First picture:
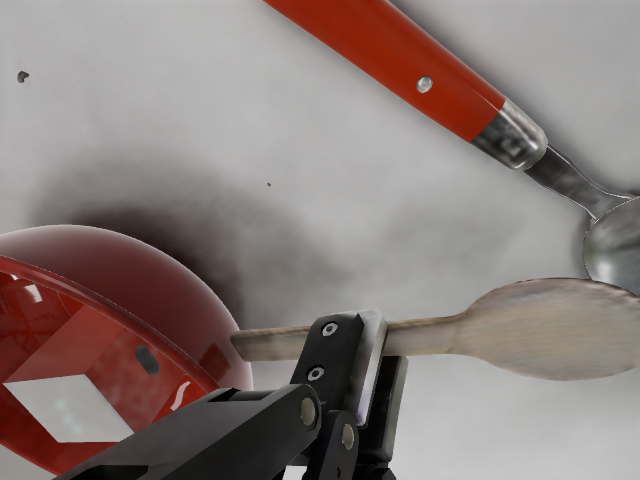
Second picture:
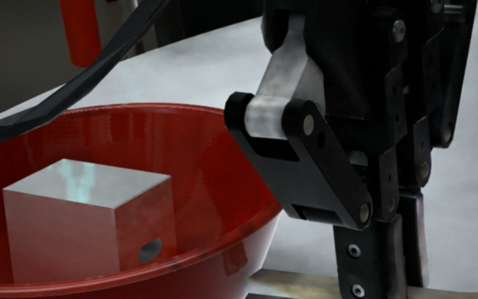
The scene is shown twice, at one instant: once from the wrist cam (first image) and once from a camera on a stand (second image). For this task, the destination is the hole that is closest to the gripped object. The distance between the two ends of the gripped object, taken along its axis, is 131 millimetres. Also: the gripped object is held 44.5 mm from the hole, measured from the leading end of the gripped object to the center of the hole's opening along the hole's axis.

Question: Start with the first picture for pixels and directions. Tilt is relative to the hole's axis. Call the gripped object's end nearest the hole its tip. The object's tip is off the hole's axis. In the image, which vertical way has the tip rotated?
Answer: Up
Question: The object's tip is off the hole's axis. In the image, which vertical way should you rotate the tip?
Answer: Down
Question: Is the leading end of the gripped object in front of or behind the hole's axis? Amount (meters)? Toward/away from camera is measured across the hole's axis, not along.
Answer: Behind, 0.0034 m
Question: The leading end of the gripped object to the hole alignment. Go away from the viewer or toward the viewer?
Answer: Toward
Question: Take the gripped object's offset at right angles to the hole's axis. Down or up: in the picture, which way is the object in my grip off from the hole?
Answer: up
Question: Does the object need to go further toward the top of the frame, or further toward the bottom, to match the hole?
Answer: Further toward the bottom
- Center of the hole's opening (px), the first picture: (147, 360)
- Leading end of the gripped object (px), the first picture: (238, 346)
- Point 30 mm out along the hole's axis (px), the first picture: (203, 353)
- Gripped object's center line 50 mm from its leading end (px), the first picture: (357, 341)
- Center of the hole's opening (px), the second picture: (150, 250)
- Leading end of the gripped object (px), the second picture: (252, 280)
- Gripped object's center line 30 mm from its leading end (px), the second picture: (327, 288)
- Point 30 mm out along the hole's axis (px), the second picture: (219, 263)
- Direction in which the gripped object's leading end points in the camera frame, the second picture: [-0.84, -0.04, 0.54]
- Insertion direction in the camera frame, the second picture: [-0.85, -0.12, 0.52]
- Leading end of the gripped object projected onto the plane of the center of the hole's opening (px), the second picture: (148, 260)
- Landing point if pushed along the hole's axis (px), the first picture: (153, 357)
